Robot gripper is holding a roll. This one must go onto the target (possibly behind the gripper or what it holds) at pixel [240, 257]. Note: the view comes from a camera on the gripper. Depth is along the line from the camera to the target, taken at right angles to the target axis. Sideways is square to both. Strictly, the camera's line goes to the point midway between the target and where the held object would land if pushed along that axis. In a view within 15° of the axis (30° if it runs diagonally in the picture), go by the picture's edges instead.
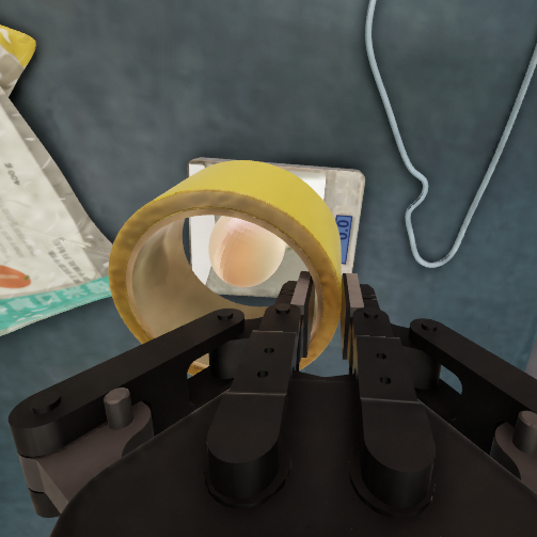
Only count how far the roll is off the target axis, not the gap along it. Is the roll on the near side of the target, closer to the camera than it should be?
Yes
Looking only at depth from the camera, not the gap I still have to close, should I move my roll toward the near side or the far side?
Toward the far side.
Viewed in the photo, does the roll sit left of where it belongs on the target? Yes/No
No
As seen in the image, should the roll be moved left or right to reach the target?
Left
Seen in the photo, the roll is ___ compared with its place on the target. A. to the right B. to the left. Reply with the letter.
A
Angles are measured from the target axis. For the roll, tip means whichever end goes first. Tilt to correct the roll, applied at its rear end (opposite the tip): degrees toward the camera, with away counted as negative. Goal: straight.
7°
